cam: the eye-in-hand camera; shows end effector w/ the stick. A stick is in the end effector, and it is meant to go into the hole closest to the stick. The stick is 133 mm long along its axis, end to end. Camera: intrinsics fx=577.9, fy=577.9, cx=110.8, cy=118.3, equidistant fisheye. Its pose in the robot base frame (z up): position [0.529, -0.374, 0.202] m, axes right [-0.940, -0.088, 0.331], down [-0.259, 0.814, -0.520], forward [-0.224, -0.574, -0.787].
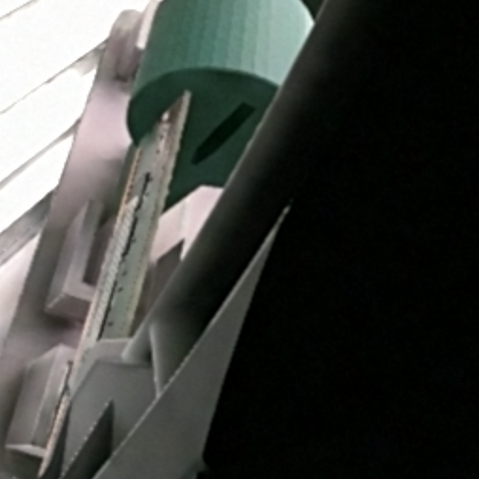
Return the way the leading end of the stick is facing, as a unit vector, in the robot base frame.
[-0.16, -0.98, 0.10]

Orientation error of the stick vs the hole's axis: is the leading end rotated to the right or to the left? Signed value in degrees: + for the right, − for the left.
2

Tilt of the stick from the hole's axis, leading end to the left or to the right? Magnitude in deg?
Right, 2°

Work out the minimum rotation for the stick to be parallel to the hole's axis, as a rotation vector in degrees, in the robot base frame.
[6, -1, 0]

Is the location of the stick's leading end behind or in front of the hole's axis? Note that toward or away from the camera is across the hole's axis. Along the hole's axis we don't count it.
In front

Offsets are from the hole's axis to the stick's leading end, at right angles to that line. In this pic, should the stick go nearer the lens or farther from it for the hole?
Farther

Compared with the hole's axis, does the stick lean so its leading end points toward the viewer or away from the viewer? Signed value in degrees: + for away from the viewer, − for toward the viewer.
-6

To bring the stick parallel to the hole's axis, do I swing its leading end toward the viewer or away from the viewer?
Away

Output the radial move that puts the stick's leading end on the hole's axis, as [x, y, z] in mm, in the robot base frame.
[-16.9, 2.7, -0.7]

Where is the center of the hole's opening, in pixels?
[219, 136]

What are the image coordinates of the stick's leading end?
[163, 118]

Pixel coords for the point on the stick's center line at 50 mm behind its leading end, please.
[113, 296]

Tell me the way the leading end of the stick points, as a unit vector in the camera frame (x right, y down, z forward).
[0.27, -0.81, 0.52]

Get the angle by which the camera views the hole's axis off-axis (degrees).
52°

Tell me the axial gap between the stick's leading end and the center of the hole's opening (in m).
0.0024 m

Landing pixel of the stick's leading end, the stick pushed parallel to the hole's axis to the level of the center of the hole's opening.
[164, 111]
